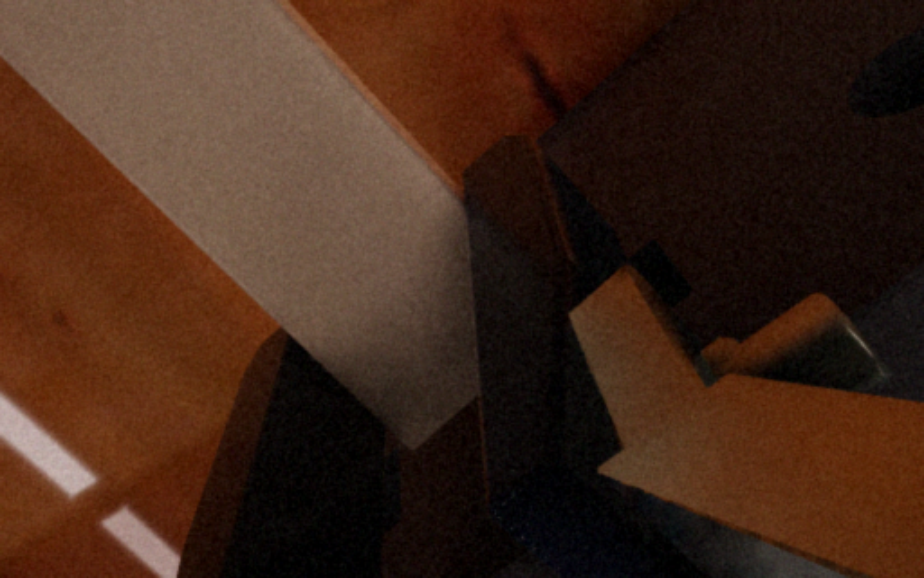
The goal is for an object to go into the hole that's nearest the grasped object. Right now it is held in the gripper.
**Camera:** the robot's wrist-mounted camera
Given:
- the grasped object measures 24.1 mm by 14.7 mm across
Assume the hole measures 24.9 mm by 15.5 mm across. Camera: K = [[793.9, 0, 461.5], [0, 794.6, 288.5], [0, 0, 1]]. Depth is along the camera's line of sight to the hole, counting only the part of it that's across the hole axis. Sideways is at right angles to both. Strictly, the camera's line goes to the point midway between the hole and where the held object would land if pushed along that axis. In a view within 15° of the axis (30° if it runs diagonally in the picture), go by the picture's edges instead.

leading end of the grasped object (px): [484, 365]
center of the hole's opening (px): [593, 325]
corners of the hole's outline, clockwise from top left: [511, 354], [653, 238], [694, 290], [528, 420]
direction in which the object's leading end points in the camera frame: [0.67, 0.71, 0.22]
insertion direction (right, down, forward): [0.67, 0.64, 0.38]
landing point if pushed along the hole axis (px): [523, 400]
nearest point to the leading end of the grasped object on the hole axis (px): [556, 288]

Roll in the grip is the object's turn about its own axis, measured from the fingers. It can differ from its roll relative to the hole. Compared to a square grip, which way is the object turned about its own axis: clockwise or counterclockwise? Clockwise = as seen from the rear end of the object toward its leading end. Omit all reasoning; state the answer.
counterclockwise

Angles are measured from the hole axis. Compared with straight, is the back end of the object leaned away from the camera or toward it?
Away from the camera

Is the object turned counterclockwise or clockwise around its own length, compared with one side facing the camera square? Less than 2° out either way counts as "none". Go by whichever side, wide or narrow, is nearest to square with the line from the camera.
clockwise

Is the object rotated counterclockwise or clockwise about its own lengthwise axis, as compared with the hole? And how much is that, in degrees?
counterclockwise, 6.2°

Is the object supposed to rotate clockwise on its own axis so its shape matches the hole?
yes

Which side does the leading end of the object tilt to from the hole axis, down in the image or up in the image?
down

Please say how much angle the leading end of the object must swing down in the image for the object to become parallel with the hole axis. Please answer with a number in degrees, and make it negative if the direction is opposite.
-2.6
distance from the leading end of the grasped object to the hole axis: 12.9 mm
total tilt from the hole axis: 10.0°
